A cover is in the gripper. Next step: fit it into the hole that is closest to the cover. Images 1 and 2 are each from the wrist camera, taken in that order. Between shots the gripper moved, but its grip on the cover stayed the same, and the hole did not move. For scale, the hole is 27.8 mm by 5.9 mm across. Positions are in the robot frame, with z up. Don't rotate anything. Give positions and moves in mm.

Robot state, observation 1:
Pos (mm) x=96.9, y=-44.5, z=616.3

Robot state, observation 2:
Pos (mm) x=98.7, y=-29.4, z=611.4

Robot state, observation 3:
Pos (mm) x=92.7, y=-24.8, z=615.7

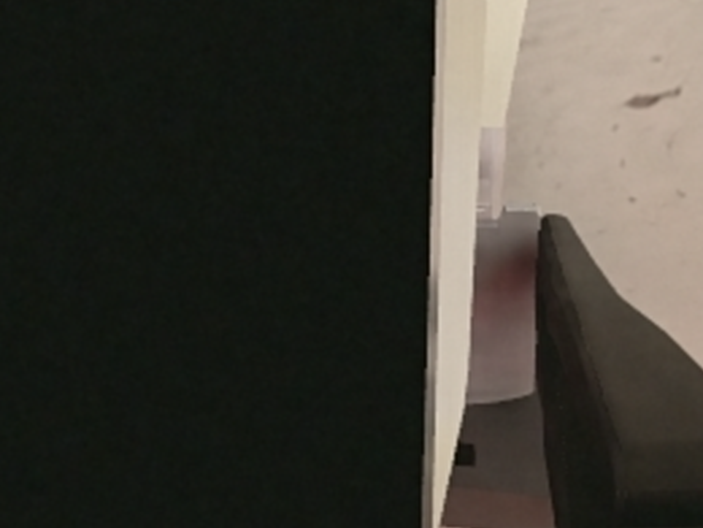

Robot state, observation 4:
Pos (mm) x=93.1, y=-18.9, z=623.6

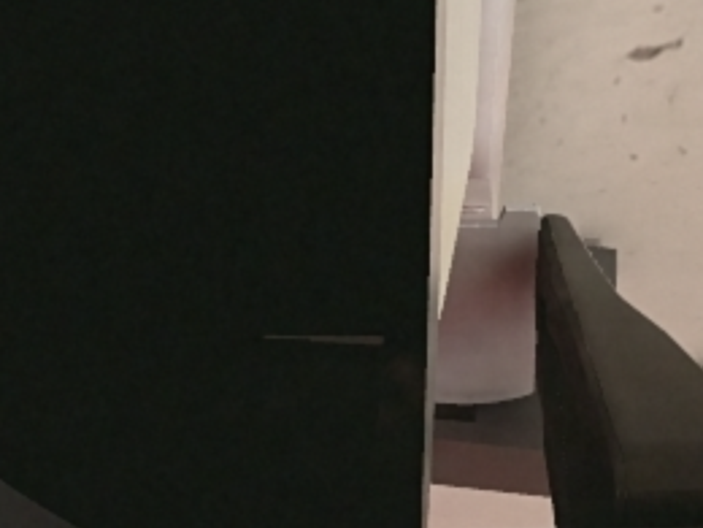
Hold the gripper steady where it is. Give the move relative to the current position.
x=0.0, y=0.0, z=0.0
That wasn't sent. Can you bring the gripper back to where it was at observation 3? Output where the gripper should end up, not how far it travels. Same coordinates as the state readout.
x=92.7, y=-24.8, z=615.7
